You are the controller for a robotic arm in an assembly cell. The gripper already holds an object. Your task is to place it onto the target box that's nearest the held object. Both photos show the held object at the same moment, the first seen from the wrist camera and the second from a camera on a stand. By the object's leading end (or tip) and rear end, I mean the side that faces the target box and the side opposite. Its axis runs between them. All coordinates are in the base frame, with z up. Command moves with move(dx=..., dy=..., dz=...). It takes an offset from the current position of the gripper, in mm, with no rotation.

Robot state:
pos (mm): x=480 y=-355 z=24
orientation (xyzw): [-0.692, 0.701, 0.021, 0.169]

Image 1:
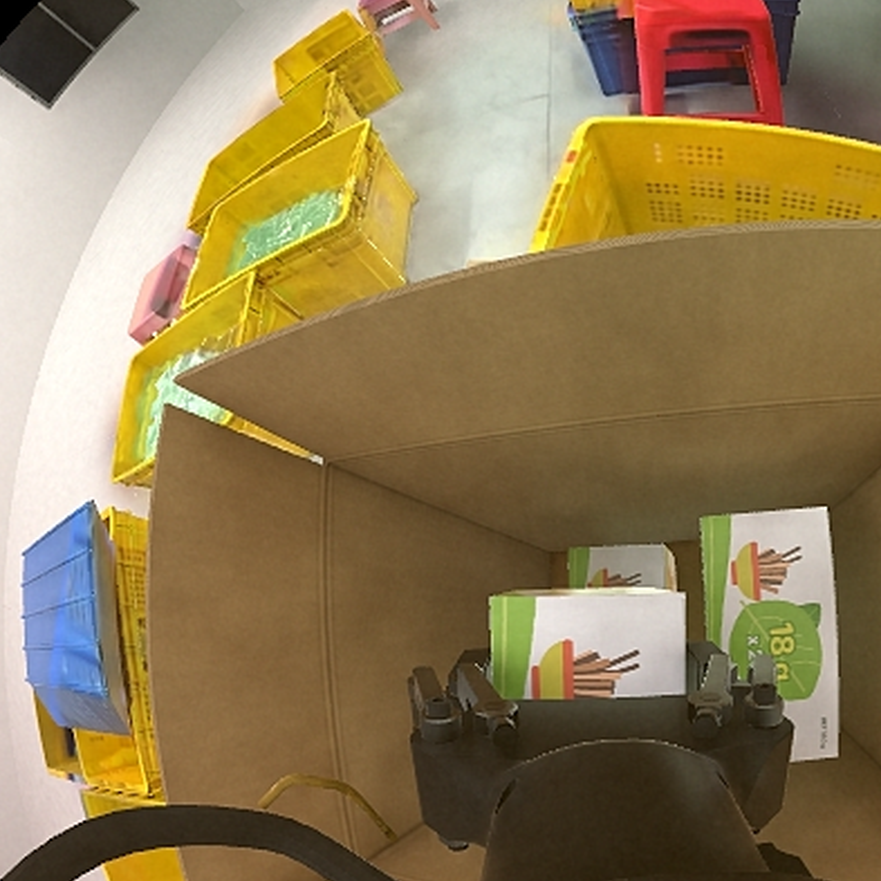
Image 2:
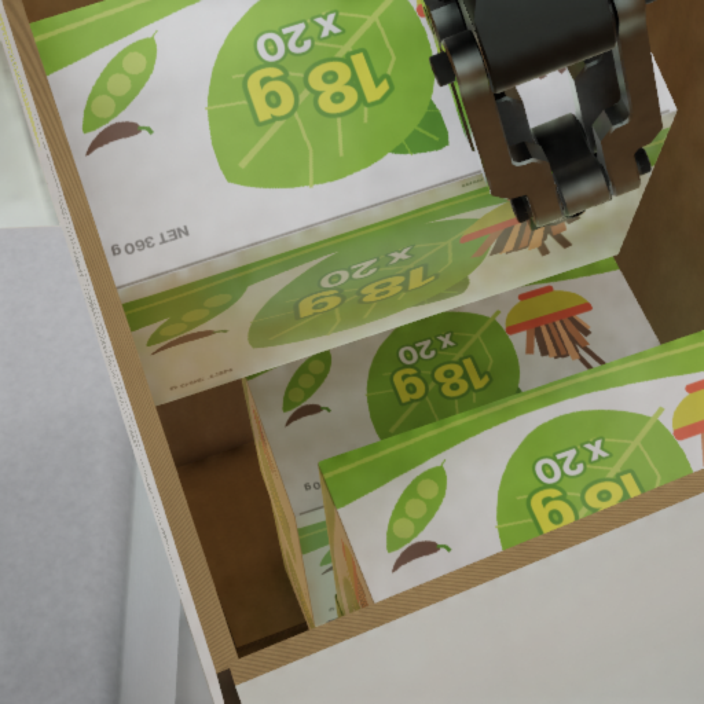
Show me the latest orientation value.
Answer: [-0.692, 0.701, 0.021, 0.169]

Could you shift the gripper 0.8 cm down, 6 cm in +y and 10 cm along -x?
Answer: move(dx=-100, dy=60, dz=-8)
